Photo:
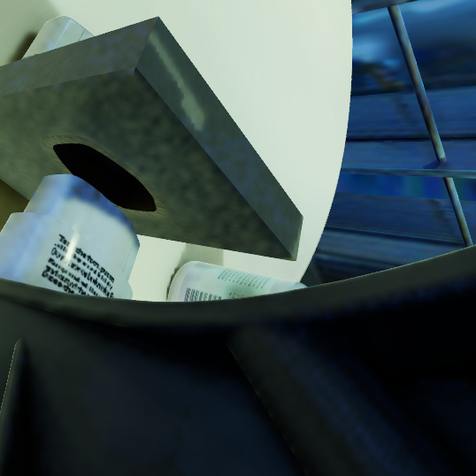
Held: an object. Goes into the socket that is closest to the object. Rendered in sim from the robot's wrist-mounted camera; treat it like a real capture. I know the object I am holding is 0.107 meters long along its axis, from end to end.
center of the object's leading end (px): (92, 213)
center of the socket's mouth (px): (105, 179)
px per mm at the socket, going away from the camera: 1.1
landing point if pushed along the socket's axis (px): (106, 179)
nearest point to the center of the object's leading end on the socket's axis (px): (91, 213)

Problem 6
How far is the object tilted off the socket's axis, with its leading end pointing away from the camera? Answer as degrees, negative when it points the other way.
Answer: +9

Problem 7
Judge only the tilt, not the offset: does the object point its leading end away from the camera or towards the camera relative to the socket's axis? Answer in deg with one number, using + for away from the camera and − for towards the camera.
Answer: +9
